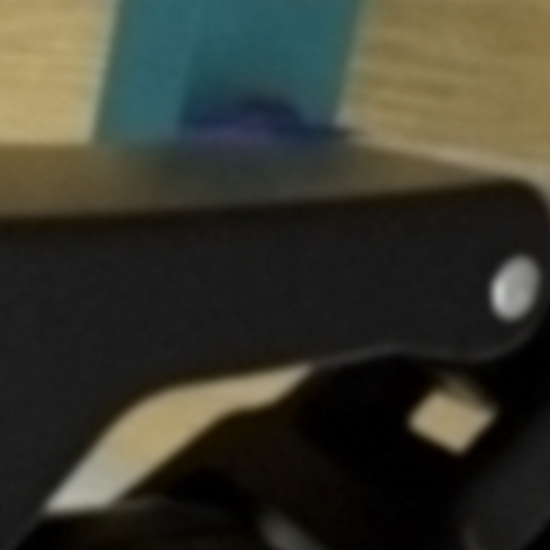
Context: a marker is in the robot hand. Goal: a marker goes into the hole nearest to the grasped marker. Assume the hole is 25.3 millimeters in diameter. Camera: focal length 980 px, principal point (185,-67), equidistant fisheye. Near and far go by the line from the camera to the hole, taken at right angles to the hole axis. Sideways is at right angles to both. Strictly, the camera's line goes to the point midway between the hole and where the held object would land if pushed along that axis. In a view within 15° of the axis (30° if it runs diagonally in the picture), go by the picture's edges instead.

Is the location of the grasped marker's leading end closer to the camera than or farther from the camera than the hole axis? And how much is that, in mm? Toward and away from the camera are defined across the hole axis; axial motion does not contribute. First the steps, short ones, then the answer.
Leading end at (202,152), hole at (258,153)
Gap along the axis ≈ 1.7 mm
Pushed straight in, it lands at (198,150)
Its miss has a component of 53.3 px closer to the camera
Scale that way ≈ 3.98 px/mm
Offset = 53.3 / 3.98 = 13.4 mm
Final answer: 13.4 mm closer
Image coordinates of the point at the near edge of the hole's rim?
(215,127)
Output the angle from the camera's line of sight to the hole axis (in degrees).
35
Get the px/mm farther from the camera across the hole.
3.8
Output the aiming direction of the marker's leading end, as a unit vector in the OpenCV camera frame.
[-0.54, 0.04, 0.84]
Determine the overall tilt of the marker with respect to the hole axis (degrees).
9
